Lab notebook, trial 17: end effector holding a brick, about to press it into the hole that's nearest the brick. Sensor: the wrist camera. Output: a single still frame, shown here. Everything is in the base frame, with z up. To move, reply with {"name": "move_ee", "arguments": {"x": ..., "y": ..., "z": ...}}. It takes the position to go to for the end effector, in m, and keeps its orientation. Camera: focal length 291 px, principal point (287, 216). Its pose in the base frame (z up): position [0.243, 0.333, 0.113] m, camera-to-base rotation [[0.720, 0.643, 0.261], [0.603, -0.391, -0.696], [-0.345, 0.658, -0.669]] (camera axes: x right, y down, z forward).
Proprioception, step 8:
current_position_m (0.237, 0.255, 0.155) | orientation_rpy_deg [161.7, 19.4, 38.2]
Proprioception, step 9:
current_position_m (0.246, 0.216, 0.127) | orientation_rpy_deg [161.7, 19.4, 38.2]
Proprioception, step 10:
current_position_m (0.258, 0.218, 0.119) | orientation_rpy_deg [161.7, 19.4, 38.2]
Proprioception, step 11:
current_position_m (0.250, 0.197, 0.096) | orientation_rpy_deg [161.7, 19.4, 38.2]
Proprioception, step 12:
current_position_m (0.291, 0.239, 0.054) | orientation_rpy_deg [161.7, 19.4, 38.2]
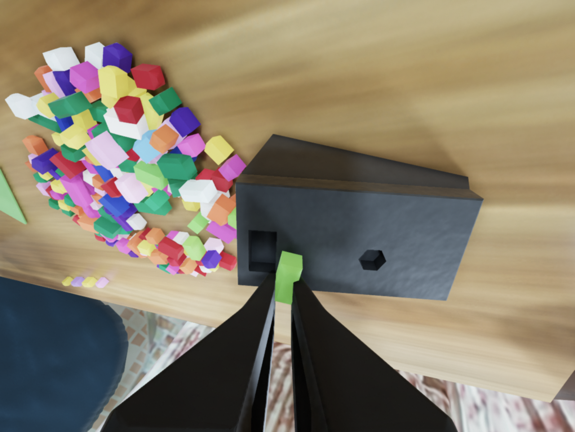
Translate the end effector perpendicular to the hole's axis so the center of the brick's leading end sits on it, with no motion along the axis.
{"name": "move_ee", "arguments": {"x": 0.279, "y": 0.237, "z": 0.055}}
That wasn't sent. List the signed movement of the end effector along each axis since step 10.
(0.033, 0.021, -0.065)
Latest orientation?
[161.7, 19.4, 38.2]
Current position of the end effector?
(0.291, 0.239, 0.054)
